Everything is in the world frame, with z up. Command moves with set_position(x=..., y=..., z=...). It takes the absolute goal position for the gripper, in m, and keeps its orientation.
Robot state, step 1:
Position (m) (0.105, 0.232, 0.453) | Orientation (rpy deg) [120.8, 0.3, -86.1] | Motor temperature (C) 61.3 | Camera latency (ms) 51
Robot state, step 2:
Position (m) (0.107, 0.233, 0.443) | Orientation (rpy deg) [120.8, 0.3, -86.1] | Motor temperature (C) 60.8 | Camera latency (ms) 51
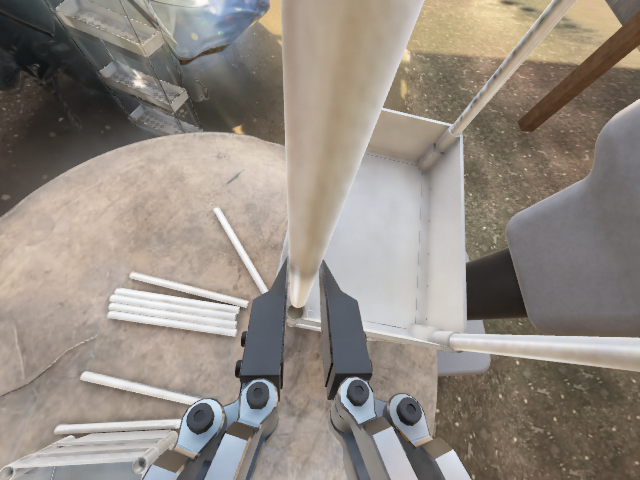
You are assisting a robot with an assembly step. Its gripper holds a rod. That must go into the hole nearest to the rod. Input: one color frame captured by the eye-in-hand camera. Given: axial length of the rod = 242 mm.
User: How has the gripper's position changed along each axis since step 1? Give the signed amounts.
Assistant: (0.002, 0.001, -0.010)
